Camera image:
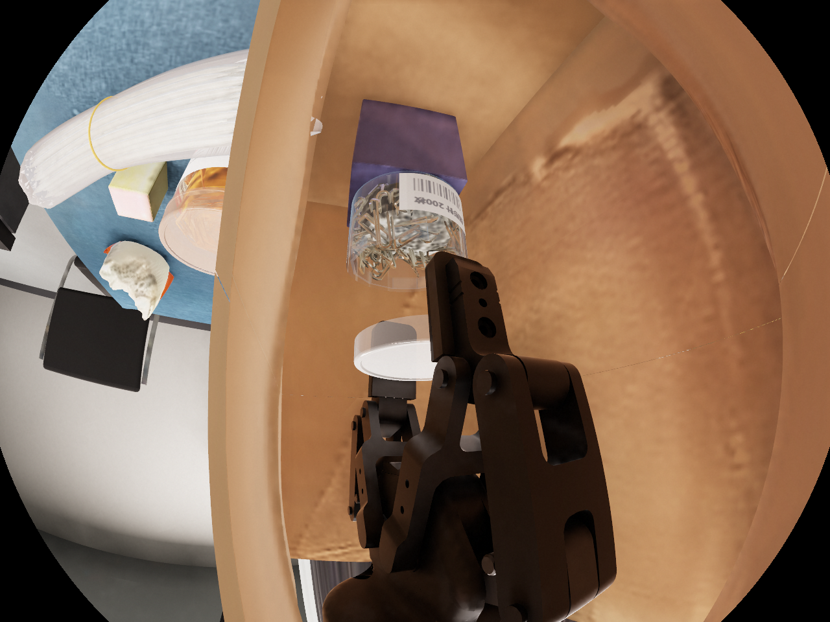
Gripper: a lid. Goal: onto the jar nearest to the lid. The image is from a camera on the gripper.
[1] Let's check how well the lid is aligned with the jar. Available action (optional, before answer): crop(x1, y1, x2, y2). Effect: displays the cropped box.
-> crop(340, 170, 560, 390)
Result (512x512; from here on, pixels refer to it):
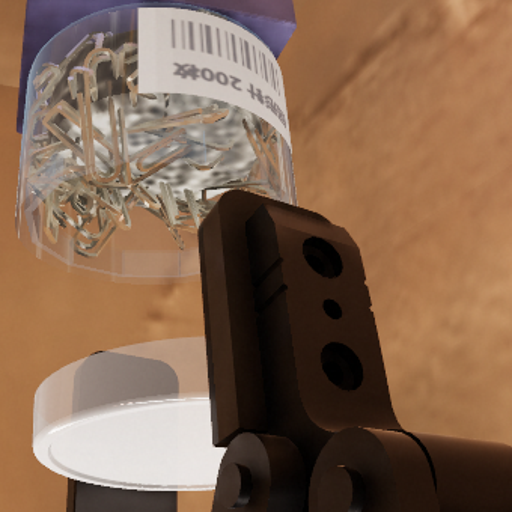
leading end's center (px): (199, 405)
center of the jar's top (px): (157, 227)
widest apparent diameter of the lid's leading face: 330 px
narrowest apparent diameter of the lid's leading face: 113 px
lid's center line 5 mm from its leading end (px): (201, 433)
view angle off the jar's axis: 63 deg
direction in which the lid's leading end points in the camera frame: [-0.04, -0.90, 0.43]
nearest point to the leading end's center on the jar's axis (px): (160, 407)
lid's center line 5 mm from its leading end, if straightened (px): (200, 434)
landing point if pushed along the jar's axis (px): (193, 225)
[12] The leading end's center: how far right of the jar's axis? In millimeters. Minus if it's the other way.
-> 6.9
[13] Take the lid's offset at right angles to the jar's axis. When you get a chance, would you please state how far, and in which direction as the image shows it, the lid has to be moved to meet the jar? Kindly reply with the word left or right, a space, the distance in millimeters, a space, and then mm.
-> left 6.9 mm
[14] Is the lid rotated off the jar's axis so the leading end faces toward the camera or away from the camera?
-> away
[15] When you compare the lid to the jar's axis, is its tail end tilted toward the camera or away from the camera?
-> toward
